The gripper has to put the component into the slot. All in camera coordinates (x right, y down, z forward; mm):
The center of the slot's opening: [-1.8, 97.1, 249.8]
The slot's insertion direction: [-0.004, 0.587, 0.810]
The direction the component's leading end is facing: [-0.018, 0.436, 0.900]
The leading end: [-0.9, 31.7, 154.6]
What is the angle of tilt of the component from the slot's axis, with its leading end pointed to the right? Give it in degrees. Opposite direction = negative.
-1

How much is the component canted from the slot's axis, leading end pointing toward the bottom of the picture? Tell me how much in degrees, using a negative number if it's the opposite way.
-10

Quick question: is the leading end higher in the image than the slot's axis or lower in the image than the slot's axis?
lower
